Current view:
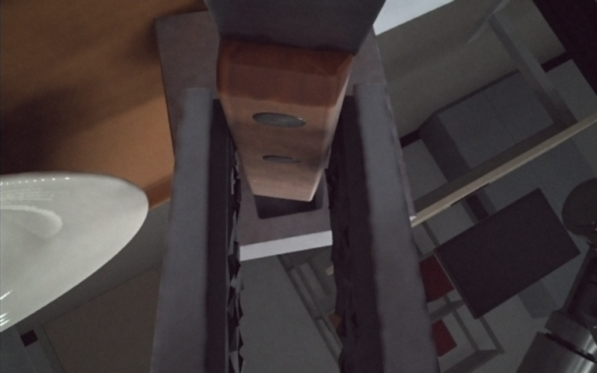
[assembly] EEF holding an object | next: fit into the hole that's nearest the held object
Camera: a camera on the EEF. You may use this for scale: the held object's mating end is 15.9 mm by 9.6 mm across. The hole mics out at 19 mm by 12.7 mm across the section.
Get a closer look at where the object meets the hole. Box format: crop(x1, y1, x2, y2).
crop(170, 70, 380, 280)
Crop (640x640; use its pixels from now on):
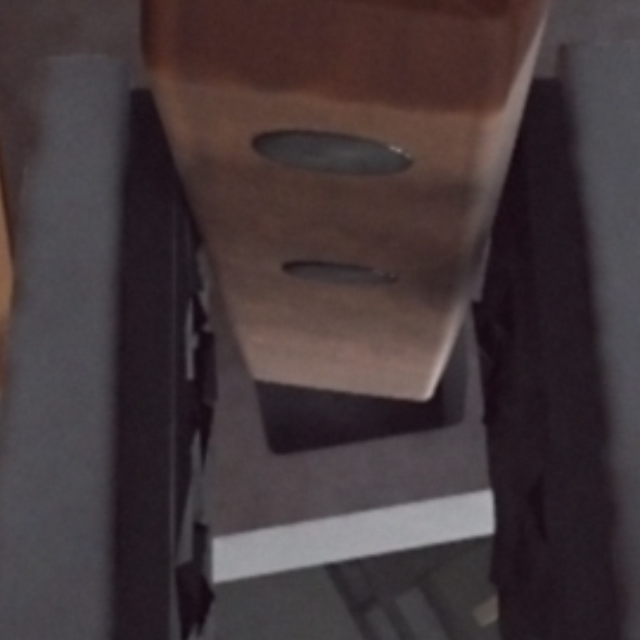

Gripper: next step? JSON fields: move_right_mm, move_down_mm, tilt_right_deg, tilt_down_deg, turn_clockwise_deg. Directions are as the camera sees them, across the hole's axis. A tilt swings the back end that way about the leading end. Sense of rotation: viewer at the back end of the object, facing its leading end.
{"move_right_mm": 1.6, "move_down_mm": -0.5, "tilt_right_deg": 3, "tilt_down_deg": -6, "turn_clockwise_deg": -17}

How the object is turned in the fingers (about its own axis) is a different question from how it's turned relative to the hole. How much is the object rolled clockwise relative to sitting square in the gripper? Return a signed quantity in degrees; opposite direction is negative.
9.0
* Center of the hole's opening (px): (362, 368)
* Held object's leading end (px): (354, 334)
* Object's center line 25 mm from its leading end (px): (355, 286)
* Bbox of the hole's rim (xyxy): [246, 285, 467, 455]
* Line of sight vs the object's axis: 7.4 degrees
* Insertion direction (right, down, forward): [-0.07, 0.22, 0.97]
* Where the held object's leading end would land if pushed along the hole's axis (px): (345, 373)
